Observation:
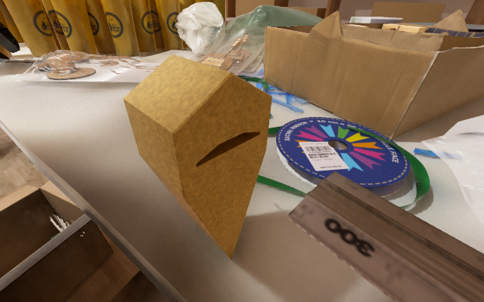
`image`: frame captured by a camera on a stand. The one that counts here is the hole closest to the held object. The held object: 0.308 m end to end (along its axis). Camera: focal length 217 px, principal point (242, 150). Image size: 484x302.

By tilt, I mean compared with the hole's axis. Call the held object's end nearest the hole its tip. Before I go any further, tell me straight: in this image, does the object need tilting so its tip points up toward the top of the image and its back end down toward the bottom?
No

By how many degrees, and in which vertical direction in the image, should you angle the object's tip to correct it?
3° down

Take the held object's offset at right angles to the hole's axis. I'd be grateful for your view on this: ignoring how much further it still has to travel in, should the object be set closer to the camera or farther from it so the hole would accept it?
closer

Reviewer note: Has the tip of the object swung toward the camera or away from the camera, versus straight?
The tip has swung 2° toward the camera.

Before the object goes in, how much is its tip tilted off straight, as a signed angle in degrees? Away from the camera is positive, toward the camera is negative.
-2°
